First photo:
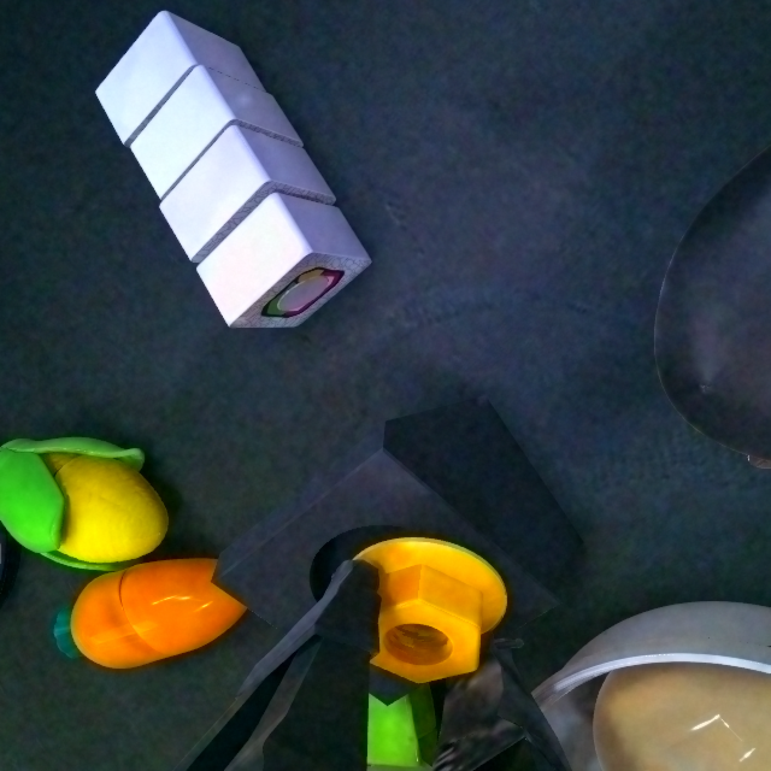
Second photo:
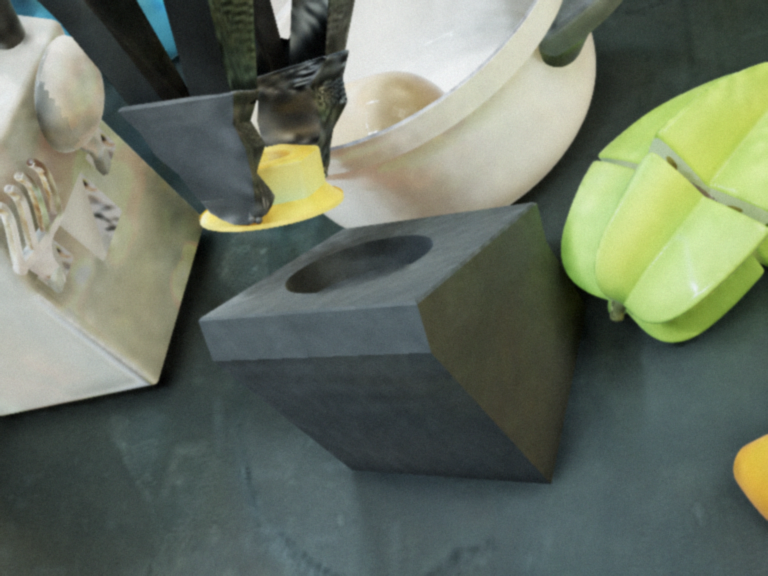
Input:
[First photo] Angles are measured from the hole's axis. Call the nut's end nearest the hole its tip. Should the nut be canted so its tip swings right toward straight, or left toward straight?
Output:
Left
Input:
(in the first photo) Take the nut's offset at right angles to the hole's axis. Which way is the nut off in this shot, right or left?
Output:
It's off to the right.
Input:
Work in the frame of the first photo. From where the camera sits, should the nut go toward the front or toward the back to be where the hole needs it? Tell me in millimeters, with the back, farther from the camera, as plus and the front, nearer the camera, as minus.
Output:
+15 mm
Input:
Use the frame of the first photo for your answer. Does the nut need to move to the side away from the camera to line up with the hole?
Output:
Yes
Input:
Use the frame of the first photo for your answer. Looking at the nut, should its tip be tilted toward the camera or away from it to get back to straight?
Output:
away
